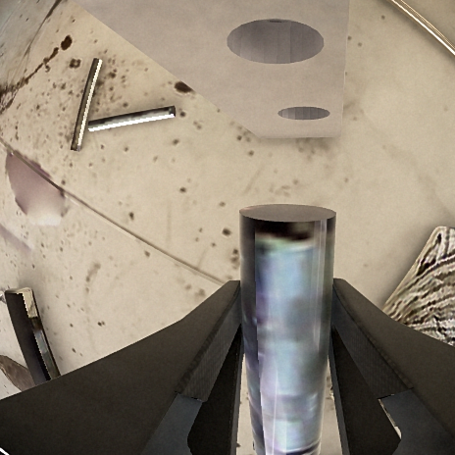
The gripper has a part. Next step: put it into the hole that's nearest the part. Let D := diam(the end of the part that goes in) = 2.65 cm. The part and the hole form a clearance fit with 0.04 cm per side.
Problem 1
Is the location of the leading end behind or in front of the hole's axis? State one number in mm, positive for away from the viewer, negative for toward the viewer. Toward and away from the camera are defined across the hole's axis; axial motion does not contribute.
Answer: 6
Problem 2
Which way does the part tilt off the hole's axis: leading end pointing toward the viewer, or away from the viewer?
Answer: Toward
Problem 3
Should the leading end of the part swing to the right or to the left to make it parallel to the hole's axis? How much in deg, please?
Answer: Left, 1.1°
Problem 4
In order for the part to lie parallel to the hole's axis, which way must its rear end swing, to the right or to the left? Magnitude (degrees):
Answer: Right, 1.1°
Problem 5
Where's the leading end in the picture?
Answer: (287,211)
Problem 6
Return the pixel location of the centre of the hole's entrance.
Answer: (275,44)
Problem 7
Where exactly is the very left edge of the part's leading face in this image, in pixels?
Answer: (239,210)
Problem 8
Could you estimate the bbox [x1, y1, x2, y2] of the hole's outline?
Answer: [226, 18, 324, 63]
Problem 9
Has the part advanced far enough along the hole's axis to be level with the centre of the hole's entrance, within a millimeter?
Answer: No
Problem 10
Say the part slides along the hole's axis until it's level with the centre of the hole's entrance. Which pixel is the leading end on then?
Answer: (289,53)
